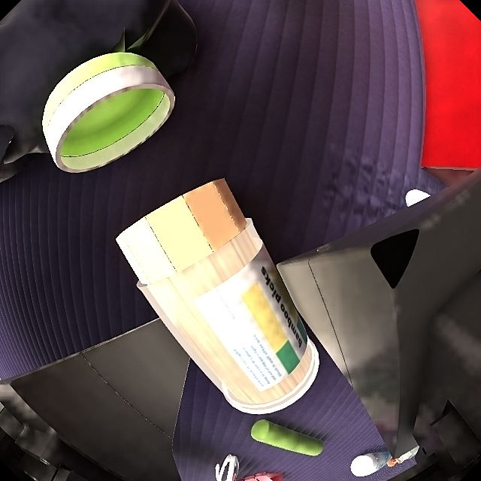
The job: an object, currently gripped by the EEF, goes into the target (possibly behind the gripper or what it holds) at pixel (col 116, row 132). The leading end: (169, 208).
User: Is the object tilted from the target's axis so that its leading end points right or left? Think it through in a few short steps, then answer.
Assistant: Leading end at (169, 208)
50 mm back along its center line: (241, 329)
If it were straight, that would be at (248, 324)
The difference has a component of 8.1 px left
At about 2.67 px/mm, that's 8.1 / 2.67 = 3.0 mm
Its tail end leans asin(3.0 / 50) = 3° that way, so its leading end points right
So: Right

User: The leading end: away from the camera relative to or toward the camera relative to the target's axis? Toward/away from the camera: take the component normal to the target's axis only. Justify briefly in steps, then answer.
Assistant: Leading end at (169, 208), target at (116, 132)
Gap along the axis ≈ 31.9 mm
Pushed straight in, it lands at (124, 130)
Its miss has a component of 2.1 px away from the camera
Scale that way ≈ 1.28 px/mm
Offset = 2.1 / 1.28 = 1.6 mm
So: Away

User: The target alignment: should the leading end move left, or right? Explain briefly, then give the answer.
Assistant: Leading end at (169, 208), target at (116, 132)
Gap along the axis ≈ 31.9 mm
Pushed straight in, it lands at (124, 130)
Its miss has a component of 7.5 px right
Scale that way ≈ 3.0 px/mm
Offset = 7.5 / 3.0 = 2.5 mm
So: Left
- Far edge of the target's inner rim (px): (127, 151)
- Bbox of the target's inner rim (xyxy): [60, 88, 170, 169]
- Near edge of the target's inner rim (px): (100, 102)
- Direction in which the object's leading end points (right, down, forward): [-0.46, -0.86, -0.21]
